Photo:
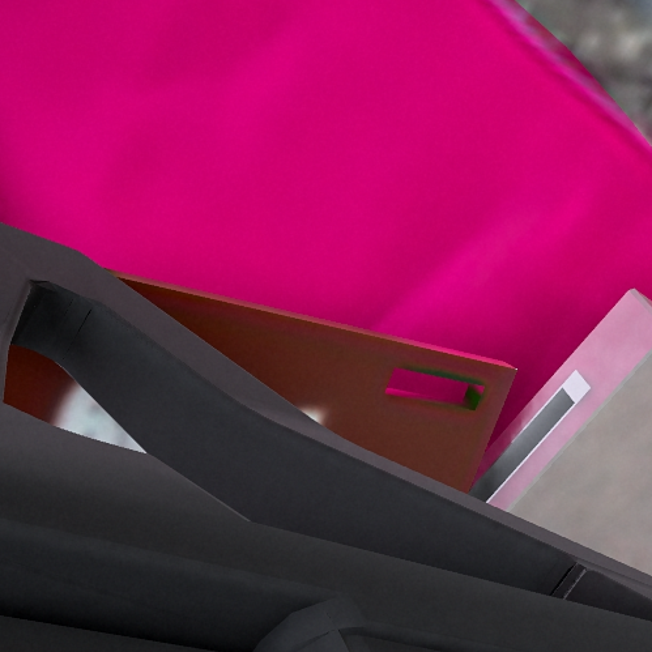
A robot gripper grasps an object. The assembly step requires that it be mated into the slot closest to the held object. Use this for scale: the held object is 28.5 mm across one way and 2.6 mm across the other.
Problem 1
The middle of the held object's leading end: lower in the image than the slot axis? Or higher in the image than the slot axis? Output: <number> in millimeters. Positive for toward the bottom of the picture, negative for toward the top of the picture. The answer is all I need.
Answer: 0
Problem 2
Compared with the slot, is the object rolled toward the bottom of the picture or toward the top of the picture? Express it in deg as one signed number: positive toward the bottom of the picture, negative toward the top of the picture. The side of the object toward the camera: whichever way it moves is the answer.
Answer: -15
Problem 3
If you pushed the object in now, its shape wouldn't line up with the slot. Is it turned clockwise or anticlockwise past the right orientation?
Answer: It's turned anticlockwise past it.
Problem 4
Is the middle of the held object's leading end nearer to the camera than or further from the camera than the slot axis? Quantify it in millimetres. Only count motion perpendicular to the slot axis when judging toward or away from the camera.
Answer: 0 mm
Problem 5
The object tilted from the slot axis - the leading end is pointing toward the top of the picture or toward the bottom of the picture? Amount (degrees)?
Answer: 12° up
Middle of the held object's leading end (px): (467, 473)
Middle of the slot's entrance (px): (490, 481)
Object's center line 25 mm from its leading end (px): (304, 449)
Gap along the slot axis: 4 mm
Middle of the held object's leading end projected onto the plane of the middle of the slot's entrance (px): (488, 483)
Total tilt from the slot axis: 13°
